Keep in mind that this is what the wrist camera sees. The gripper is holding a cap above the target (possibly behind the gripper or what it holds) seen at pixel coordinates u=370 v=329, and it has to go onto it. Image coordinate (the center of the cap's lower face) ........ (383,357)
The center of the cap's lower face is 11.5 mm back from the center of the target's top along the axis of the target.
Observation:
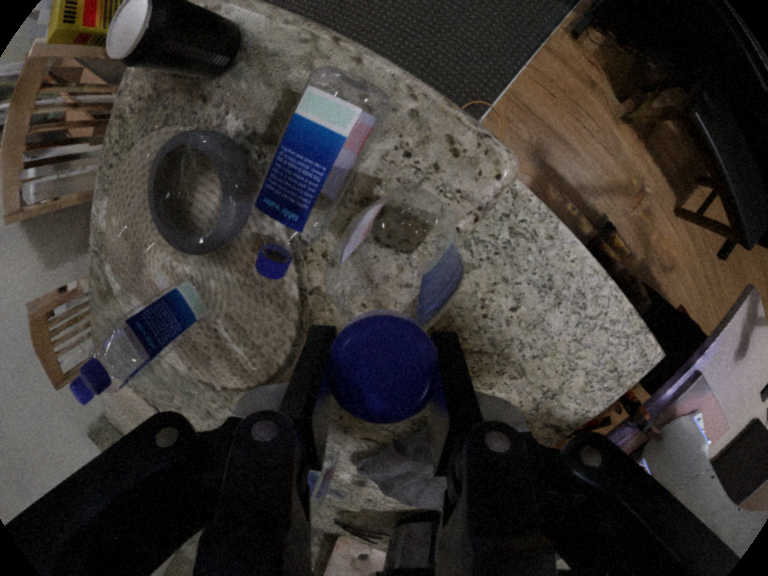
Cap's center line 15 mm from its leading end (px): (382,370)
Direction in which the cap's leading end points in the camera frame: [0.00, -0.01, 1.00]
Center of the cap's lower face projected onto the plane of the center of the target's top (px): (389,338)

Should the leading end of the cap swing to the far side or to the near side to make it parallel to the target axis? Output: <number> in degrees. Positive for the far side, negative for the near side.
-26

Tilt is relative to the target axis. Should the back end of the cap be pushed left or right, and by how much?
Left, 2°

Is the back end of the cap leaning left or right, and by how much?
Right, 2°

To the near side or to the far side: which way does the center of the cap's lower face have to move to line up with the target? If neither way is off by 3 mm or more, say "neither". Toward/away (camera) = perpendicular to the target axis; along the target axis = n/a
neither

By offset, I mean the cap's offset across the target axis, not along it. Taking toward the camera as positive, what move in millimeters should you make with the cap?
1.0 mm
